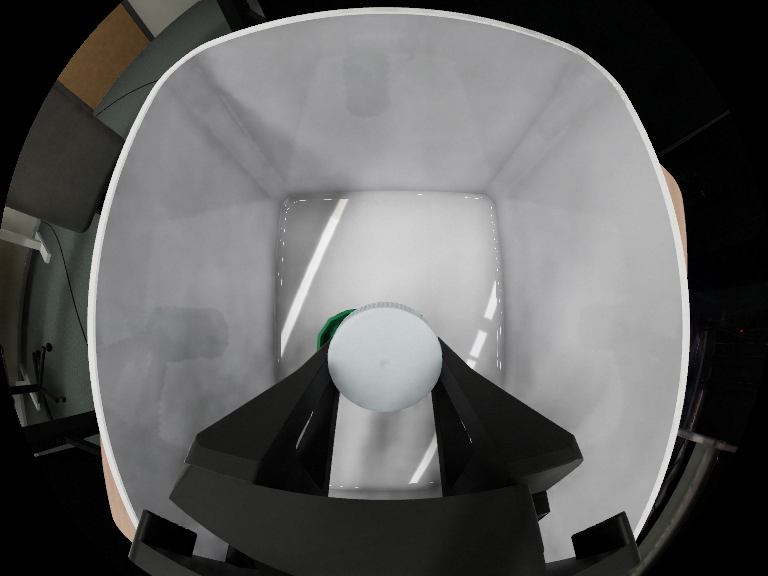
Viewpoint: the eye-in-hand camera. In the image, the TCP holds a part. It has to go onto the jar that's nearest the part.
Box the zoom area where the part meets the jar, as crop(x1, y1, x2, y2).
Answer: crop(250, 260, 470, 480)
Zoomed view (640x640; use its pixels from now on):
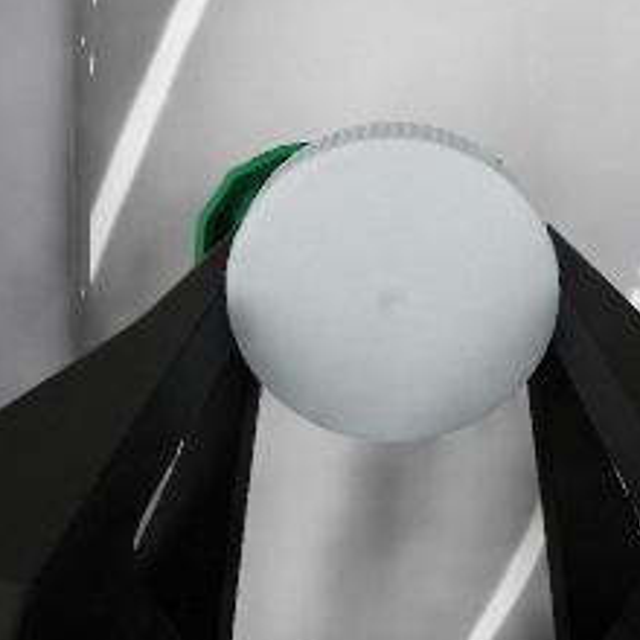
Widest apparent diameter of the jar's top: 231 px
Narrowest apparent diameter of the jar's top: 222 px
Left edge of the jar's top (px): (191, 255)
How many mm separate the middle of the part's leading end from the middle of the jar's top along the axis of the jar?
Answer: Unclear when looking along the axis: roughly 12 to 25 mm. A side view would settle it.
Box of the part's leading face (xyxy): [238, 121, 549, 410]
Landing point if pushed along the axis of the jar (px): (393, 261)
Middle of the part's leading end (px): (393, 276)
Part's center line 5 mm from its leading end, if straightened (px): (393, 281)
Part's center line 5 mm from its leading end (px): (392, 290)
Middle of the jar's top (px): (304, 258)
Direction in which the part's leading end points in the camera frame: [0.01, -0.12, 0.99]
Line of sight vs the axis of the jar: 9 degrees
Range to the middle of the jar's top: 11.9 cm
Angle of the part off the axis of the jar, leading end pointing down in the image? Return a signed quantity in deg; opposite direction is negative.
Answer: -14
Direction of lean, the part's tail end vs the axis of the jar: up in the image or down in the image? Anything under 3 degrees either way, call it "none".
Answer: Down
